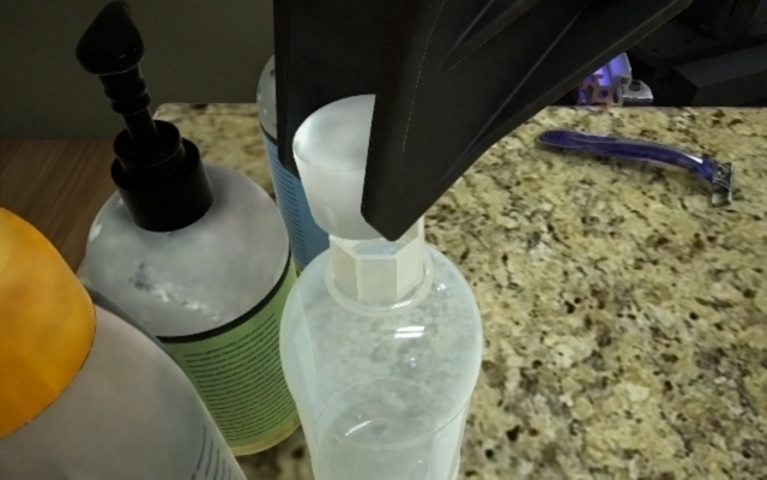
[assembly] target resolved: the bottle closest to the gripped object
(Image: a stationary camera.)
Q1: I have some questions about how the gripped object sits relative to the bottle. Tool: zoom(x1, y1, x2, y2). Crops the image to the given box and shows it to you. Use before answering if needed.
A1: zoom(270, 80, 500, 310)
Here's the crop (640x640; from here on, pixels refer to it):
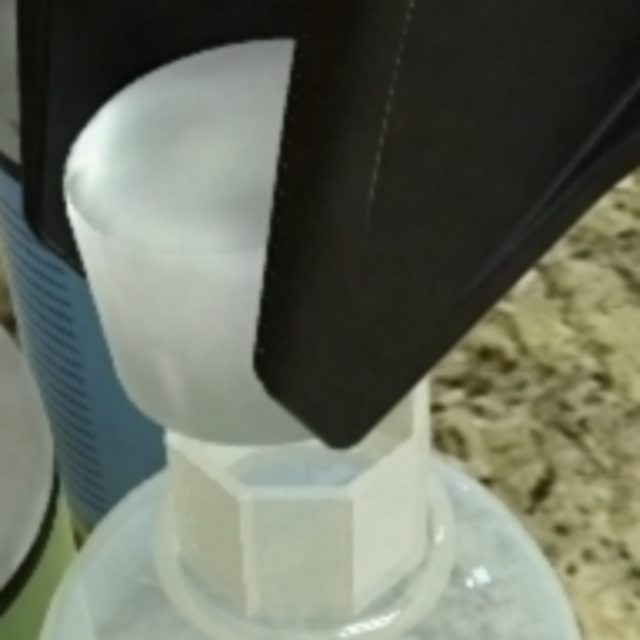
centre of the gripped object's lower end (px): (284, 326)
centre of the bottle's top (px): (299, 400)
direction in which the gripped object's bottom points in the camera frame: [0.16, 0.71, 0.69]
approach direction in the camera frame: [0.02, 0.66, 0.75]
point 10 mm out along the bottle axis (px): (295, 313)
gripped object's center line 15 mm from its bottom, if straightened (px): (278, 184)
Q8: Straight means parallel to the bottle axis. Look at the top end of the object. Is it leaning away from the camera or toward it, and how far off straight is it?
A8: Away from the camera, 4 degrees
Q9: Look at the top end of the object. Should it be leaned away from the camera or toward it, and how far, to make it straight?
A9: Toward the camera, 4 degrees
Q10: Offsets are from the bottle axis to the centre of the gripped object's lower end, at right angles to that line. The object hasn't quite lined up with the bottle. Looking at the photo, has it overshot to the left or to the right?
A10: It has overshot to the left.
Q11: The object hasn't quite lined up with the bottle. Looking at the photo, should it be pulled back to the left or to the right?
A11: It should be pulled back to the right.
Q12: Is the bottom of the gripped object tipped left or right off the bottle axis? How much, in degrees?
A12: right, 8 degrees
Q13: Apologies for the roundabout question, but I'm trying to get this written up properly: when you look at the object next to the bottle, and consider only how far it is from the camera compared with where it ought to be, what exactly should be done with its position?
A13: Move it closer to the camera
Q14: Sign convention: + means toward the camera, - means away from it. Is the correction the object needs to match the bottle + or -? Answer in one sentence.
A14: The correction is +.
